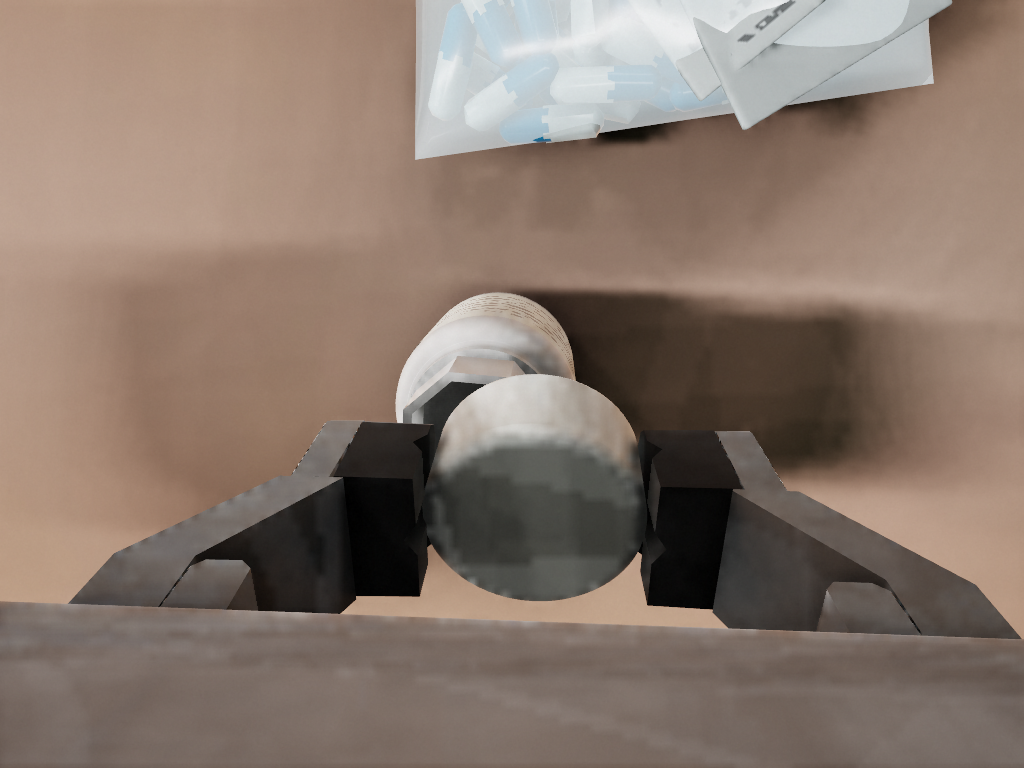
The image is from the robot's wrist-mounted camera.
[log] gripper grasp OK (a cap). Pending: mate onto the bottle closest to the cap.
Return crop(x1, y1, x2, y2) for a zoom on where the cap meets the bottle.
crop(300, 290, 750, 740)
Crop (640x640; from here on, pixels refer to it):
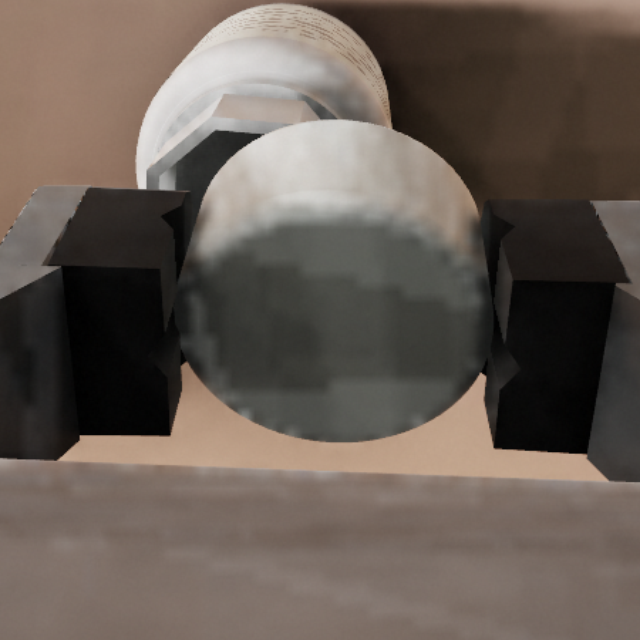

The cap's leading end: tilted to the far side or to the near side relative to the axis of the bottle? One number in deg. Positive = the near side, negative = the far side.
14

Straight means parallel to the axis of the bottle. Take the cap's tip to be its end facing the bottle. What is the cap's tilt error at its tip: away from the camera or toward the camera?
The tip is off by 14° toward the camera.

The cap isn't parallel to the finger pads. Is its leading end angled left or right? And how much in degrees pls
2 degrees right

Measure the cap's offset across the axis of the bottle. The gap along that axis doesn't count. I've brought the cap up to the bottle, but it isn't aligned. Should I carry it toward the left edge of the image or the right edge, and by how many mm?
The left edge, 10 mm

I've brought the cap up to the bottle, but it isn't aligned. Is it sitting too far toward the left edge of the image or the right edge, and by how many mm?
The right edge, 10 mm
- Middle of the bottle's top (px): (248,220)
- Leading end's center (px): (338,242)
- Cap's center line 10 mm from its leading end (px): (333,304)
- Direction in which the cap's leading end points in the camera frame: [0.08, -0.50, 0.86]
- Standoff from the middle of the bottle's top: 4 mm
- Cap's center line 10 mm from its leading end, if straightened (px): (336,282)
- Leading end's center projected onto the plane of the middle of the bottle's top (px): (339,227)
